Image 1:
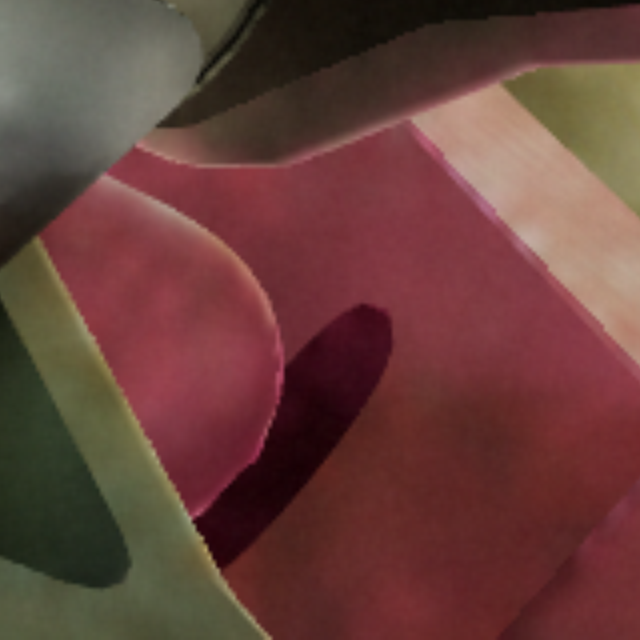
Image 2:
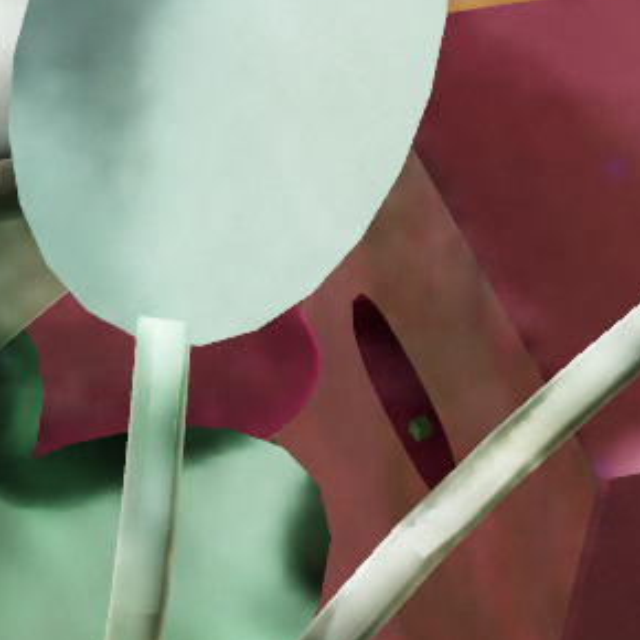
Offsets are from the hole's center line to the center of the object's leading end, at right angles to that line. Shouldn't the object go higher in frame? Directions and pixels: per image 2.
No

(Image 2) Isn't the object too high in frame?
Yes

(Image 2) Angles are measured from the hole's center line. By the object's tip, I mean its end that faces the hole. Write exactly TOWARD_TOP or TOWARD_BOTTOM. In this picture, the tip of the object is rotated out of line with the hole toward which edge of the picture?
TOWARD_TOP

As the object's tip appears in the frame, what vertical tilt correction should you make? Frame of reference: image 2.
Tip tilted down

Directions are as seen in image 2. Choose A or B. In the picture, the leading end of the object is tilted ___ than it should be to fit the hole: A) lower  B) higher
B

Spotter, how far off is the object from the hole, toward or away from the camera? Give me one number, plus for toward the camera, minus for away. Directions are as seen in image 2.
+5.2 mm

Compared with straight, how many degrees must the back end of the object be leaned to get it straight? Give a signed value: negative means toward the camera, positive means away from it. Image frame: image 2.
-6.3°

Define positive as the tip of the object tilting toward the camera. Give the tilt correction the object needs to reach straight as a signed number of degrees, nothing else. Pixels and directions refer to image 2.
-6.3

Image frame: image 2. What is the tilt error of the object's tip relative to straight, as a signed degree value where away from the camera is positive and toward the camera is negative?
-6.3°
